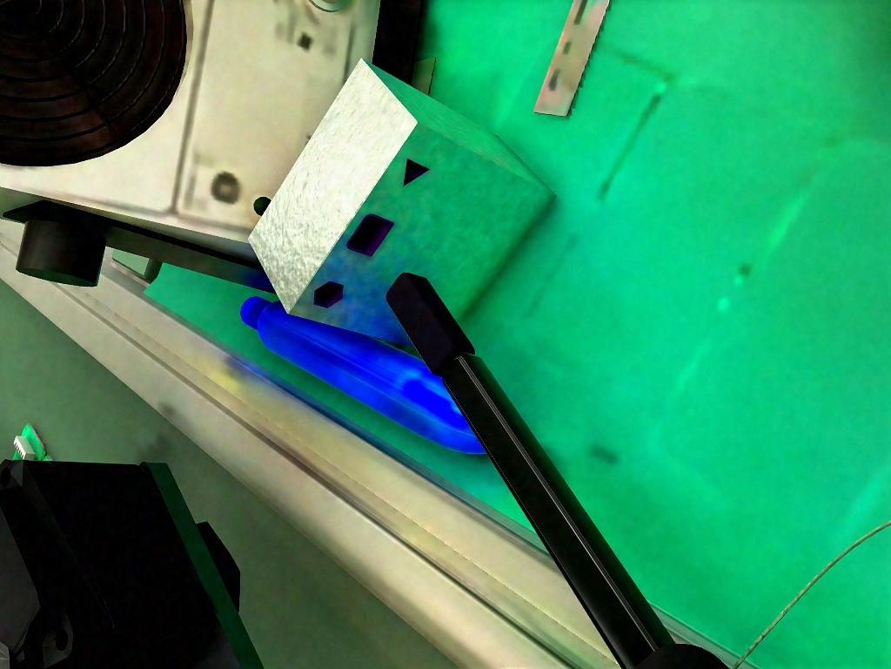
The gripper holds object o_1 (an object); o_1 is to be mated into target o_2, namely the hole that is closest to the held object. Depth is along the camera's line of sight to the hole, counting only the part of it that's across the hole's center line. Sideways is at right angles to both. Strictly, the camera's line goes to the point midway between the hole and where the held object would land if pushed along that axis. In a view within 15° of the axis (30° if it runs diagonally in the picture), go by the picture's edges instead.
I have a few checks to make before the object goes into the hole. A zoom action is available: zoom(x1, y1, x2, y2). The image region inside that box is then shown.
zoom(300, 150, 570, 420)
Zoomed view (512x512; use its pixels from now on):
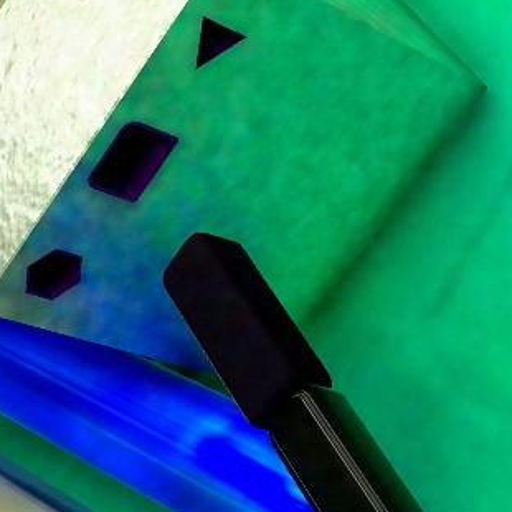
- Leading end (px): (194, 256)
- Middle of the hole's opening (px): (132, 161)
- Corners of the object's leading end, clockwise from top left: (191, 224), (234, 236), (197, 286), (154, 275)
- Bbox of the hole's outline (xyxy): [87, 122, 175, 199]
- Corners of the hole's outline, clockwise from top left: (129, 122), (175, 140), (134, 199), (87, 182)
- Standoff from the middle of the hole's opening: 30.4 mm
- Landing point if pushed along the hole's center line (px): (125, 155)
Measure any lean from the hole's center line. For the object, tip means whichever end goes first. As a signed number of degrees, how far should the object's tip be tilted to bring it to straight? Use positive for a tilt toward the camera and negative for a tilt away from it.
-2.4°
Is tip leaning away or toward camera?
toward
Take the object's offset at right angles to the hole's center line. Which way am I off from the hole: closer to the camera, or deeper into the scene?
Closer to the camera.
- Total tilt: 2.6°
